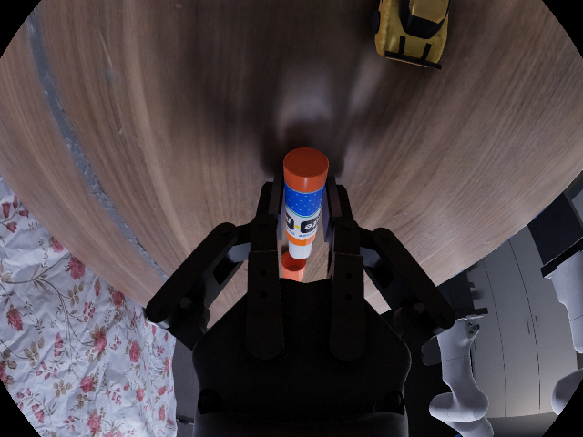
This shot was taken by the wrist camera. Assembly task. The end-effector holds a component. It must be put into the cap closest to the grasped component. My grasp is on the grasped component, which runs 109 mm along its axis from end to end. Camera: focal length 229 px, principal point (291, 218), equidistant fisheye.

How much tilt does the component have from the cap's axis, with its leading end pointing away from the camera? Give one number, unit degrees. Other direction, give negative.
+3

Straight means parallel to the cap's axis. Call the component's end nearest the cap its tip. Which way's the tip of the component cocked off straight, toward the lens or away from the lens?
Away

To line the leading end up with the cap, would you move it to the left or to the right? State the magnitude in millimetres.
Left, 5.2 mm

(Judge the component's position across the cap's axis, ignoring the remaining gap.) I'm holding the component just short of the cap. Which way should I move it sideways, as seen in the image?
Left.

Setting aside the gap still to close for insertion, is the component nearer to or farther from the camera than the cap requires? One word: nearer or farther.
farther

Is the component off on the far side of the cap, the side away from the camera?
Yes

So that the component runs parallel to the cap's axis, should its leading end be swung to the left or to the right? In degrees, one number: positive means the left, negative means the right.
0
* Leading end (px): (299, 249)
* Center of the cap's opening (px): (293, 260)
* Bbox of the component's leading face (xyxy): [288, 239, 311, 259]
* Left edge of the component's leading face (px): (288, 248)
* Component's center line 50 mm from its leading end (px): (302, 220)
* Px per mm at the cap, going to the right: 1.0
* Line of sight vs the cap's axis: 25°
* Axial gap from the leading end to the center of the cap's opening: 19.4 mm
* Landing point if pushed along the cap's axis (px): (299, 258)
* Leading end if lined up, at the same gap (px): (294, 251)
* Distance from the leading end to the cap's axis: 5.6 mm
